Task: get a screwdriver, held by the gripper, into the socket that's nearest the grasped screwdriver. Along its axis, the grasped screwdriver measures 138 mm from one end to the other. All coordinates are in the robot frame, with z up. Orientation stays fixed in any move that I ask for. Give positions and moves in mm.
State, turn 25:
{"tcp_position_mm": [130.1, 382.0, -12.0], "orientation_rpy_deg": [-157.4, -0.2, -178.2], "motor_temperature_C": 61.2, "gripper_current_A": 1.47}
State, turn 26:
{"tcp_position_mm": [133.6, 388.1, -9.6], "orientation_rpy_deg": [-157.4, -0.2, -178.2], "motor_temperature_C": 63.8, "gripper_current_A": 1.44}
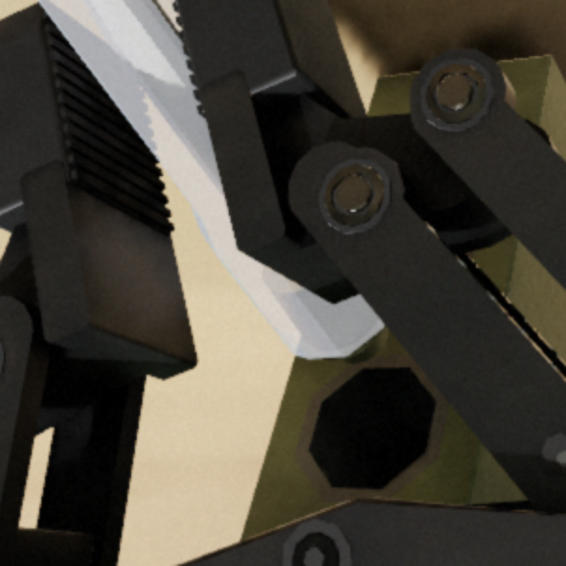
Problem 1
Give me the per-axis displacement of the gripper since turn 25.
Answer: [3.5, 6.1, 2.4]
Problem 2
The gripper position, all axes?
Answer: [133.6, 388.1, -9.6]
